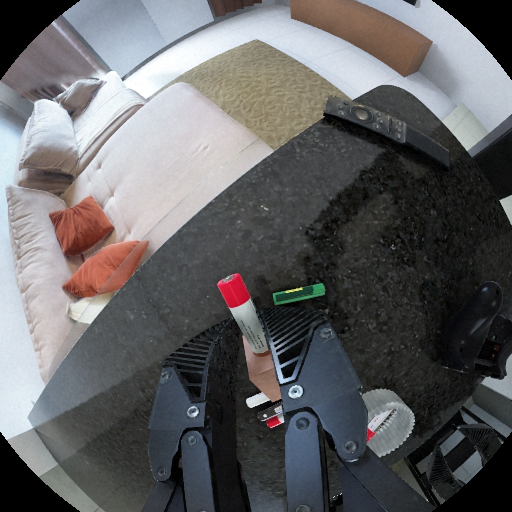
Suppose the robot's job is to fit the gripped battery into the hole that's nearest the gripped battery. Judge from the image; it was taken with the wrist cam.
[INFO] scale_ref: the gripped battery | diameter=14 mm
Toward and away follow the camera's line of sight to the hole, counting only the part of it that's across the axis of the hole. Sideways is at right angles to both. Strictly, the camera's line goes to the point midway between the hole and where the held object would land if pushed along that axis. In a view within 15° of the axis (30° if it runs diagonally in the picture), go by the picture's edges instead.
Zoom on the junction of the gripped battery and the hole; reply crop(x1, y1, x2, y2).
crop(180, 260, 320, 400)
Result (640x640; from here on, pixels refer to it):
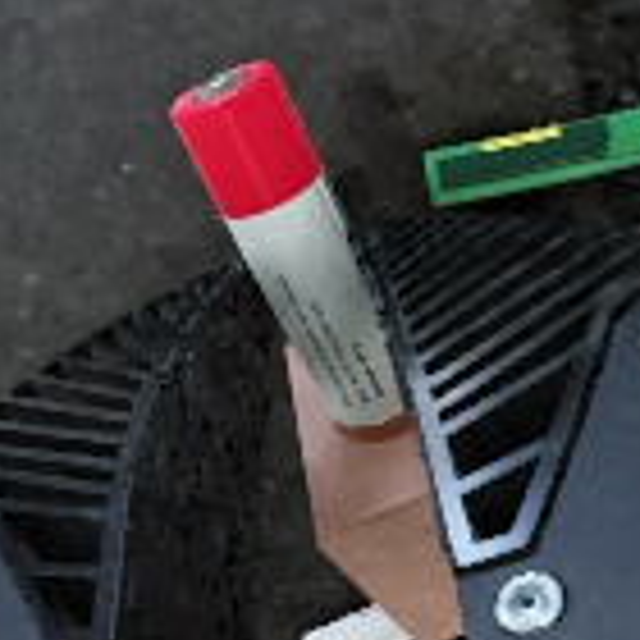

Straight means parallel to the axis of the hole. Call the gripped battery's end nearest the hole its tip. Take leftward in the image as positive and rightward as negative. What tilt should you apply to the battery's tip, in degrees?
-6°

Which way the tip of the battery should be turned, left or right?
It should be turned to the right.

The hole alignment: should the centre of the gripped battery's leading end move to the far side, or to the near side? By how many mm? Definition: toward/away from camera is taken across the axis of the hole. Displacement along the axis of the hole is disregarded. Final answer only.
far side, 1 mm

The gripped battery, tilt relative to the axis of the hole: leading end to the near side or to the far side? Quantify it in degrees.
near side, 8 deg

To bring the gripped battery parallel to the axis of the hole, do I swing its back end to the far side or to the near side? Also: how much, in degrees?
near side, 8 deg

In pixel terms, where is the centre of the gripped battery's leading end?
x=378, y=394

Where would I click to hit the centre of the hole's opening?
x=390, y=388

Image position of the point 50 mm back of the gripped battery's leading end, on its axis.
x=217, y=81

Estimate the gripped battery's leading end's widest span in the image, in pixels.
101 px

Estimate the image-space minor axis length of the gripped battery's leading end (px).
54 px

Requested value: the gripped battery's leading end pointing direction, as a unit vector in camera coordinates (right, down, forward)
[0.40, 0.90, 0.18]

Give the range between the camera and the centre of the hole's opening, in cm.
14.1 cm

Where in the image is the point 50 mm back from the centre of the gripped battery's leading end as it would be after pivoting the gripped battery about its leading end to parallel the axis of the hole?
x=186, y=119

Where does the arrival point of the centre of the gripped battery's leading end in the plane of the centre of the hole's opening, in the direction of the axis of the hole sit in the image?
x=383, y=401

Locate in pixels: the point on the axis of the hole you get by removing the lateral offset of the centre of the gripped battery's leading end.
x=386, y=381
